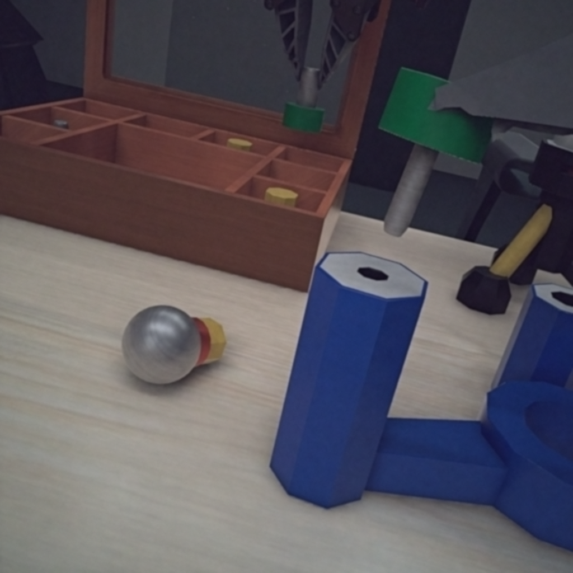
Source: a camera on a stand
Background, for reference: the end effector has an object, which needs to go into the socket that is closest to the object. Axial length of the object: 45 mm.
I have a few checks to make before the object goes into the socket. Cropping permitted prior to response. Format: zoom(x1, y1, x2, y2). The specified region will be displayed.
zoom(330, 160, 530, 360)
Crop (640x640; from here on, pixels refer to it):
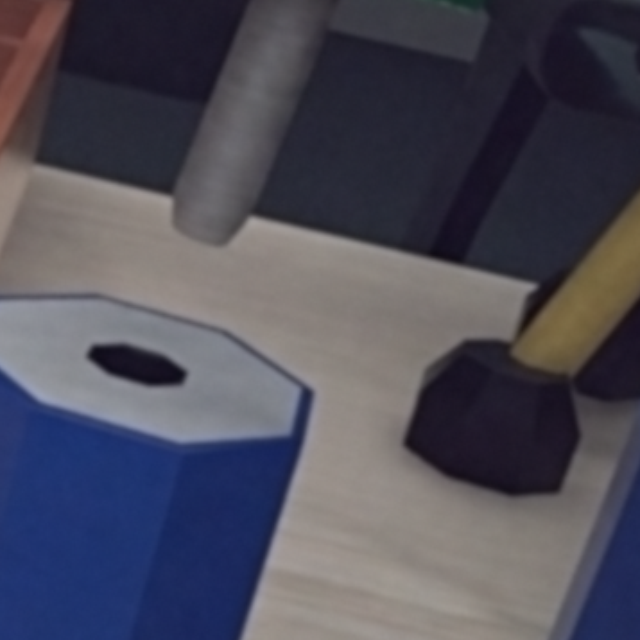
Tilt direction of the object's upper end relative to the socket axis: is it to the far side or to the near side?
far side
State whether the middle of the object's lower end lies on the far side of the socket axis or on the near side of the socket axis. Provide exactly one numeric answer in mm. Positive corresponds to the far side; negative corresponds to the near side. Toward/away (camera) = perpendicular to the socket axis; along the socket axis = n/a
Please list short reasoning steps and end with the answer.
Leading end at x=198, y=236, socket at x=137, y=364
Gap along the axis ≈ 16.6 mm
Pushed straight in, it lands at x=154, y=392
Its miss has a component of 22.8 px to the near side
Scale that way ≈ 3.6 px/mm
Offset = 22.8 / 3.6 = 6.3 mm
Answer: -6.3
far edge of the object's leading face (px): x=199, y=230
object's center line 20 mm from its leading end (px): x=280, y=36
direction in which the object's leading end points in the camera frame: [-0.32, 0.89, 0.32]
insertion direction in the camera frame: [-0.19, 0.89, 0.41]
